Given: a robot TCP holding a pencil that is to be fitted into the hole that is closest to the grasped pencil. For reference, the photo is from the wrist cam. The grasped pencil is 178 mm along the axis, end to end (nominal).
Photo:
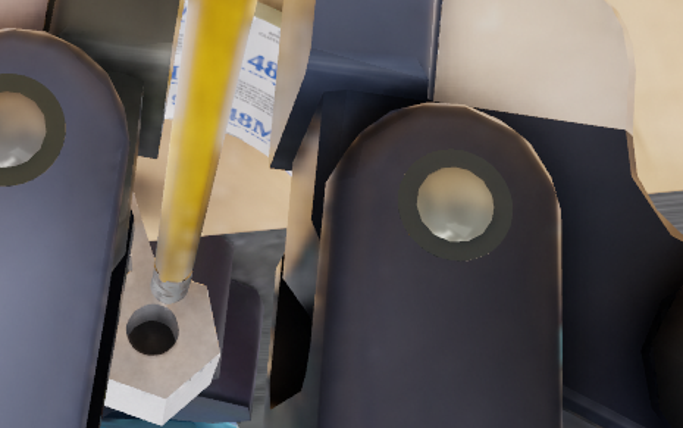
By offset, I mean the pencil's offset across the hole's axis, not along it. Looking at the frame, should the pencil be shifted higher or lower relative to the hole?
Lower

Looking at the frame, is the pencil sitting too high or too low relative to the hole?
Too high

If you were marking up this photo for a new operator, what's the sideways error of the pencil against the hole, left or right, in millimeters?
Right, 2.7 mm

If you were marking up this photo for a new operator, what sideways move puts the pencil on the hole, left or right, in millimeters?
Left, 2.7 mm

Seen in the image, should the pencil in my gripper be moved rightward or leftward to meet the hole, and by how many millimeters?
Leftward, 2.7 mm
